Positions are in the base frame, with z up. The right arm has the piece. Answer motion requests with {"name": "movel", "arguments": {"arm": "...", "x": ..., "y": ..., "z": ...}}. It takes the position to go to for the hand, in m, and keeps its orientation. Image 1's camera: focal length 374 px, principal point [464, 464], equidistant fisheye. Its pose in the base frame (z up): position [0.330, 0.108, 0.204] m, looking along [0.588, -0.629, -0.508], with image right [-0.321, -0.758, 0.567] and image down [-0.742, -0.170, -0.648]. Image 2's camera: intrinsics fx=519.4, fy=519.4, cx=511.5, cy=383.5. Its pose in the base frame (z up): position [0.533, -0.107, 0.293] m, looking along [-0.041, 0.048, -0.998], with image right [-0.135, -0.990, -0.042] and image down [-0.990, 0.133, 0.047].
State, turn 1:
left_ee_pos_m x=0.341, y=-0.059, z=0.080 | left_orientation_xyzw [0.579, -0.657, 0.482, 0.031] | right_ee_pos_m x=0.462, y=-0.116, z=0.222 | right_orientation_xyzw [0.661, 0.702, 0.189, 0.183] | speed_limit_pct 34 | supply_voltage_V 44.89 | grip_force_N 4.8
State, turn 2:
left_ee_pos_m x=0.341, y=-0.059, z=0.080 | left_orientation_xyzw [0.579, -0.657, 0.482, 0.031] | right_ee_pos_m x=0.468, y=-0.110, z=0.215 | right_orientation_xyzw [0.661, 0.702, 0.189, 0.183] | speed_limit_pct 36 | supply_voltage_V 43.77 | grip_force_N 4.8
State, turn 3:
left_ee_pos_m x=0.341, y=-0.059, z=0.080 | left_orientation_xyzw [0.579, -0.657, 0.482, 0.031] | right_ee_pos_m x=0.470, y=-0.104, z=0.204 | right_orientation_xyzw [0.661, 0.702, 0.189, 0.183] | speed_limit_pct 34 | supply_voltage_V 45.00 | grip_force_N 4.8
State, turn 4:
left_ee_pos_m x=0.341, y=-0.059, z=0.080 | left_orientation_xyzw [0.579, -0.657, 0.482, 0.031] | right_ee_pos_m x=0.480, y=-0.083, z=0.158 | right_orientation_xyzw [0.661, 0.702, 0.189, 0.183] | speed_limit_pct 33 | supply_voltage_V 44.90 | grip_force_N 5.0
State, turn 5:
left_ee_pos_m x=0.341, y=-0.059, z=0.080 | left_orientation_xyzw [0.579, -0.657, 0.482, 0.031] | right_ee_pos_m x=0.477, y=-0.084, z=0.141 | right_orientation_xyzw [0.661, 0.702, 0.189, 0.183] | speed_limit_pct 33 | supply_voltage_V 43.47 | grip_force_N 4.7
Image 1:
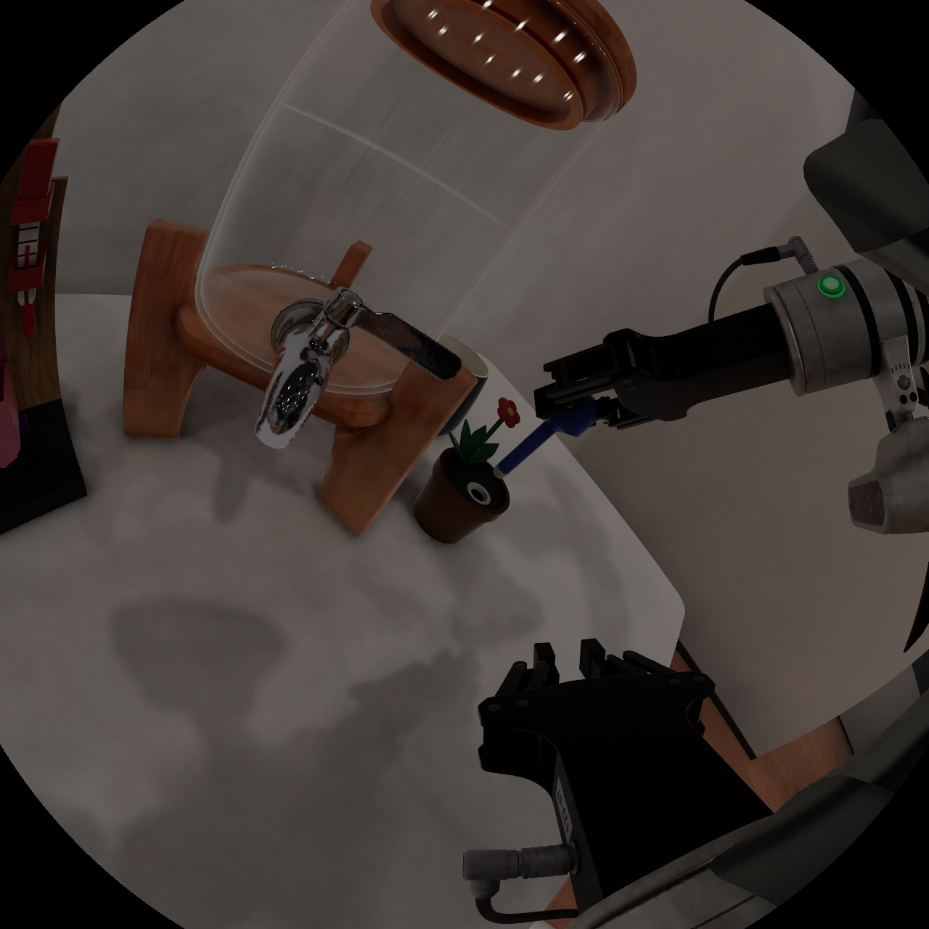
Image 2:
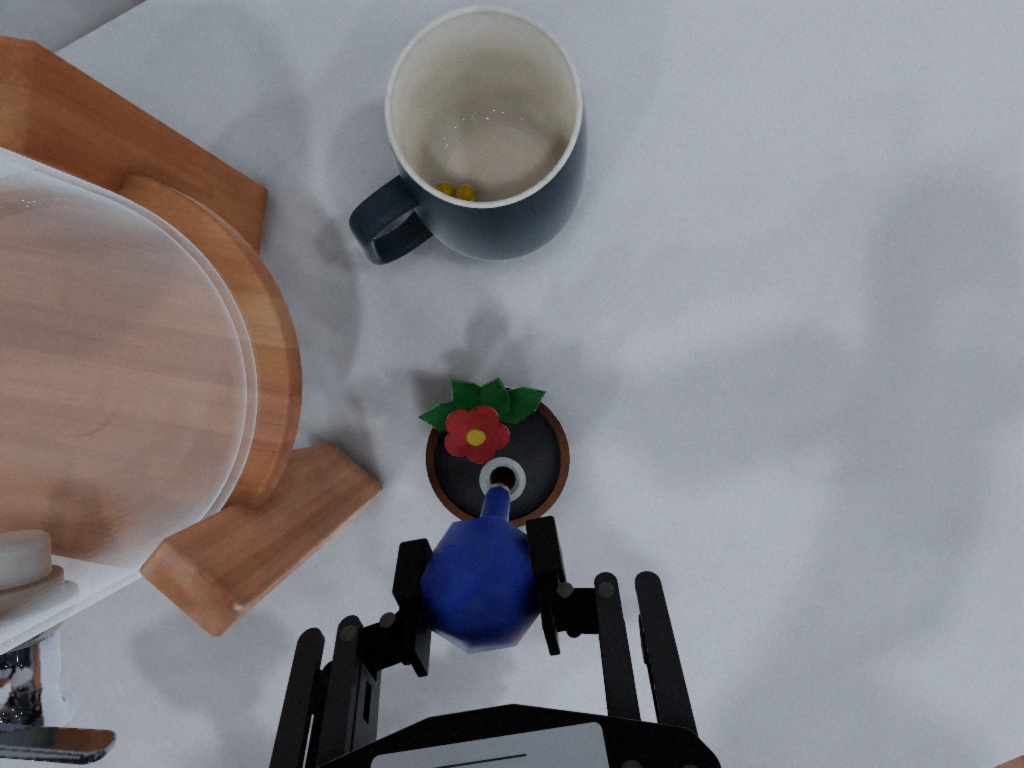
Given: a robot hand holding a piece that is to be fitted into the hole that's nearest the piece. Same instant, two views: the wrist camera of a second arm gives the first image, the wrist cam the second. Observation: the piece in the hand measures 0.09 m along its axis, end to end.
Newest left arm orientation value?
[0.579, -0.657, 0.482, 0.031]
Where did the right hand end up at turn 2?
x=0.468, y=-0.110, z=0.215
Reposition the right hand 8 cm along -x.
{"name": "movel", "arguments": {"arm": "right", "x": 0.397, "y": -0.084, "z": 0.141}}
